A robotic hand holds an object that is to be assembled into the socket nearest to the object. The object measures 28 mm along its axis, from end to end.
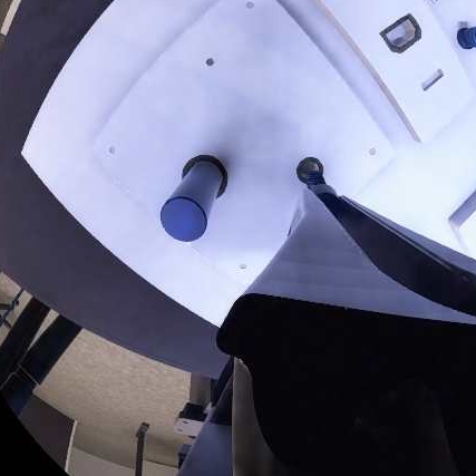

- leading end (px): (314, 178)
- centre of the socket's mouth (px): (310, 170)
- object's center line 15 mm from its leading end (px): (319, 192)
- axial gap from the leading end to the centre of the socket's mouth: 6.2 mm
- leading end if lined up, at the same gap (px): (312, 174)
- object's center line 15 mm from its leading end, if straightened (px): (322, 190)
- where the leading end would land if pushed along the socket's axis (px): (311, 174)

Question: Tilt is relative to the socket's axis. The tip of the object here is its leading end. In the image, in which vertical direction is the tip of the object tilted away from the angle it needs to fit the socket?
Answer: Up

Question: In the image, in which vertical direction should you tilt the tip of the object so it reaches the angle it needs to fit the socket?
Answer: Down

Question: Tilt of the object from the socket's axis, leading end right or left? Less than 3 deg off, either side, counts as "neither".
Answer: right

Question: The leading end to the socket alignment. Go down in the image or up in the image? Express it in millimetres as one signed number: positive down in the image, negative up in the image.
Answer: -1.9
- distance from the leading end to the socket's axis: 2.0 mm
